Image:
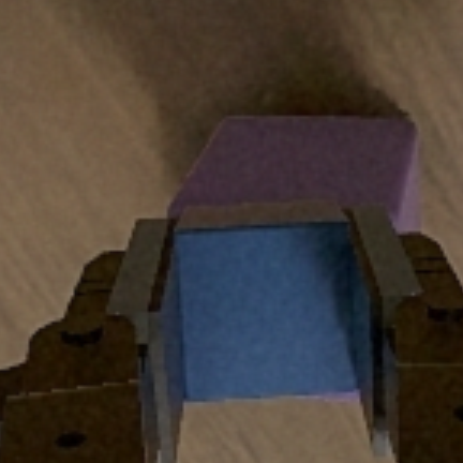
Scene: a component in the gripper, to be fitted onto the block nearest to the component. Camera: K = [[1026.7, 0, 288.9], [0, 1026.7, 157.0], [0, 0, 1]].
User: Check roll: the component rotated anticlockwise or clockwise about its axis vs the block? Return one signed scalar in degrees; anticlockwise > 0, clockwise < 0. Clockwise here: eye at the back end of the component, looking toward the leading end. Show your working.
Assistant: Across its leading end, its midline runs from (188, 281) to (339, 272)
Matched to the block, that would run from (188, 280) to (339, 273)
So it's rolled about 1° anticlockwise
Answer: 1
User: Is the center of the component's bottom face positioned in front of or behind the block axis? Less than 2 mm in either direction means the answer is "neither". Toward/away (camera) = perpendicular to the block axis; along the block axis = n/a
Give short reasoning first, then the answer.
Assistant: Leading end at (264, 276), block at (285, 310)
Gap along the axis ≈ 9.8 mm
Pushed straight on, it lands at (276, 246)
Its miss has a component of 57.1 px toward the viewer
Scale that way ≈ 4.66 px/mm
Offset = 57.1 / 4.66 = 12.3 mm
Answer: in front
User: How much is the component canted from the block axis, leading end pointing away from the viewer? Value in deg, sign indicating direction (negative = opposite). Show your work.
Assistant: Leading end at (264, 276)
20 mm back along its center line: (265, 304)
If it were straight, that would be at (234, 349)
The difference has a component of 44.8 px toward the viewer
At about 5.41 px/mm, that's 44.8 / 5.41 = 8.3 mm
Its back end leans asin(8.3 / 20) = 25° that way, so its leading end points away from the viewer
Answer: 25
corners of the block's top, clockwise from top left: (164, 208), (394, 216), (400, 408), (190, 393)
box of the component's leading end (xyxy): [184, 197, 342, 355]
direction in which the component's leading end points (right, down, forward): [-0.04, -0.09, 1.00]
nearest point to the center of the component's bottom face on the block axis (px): (273, 343)
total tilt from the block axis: 25°
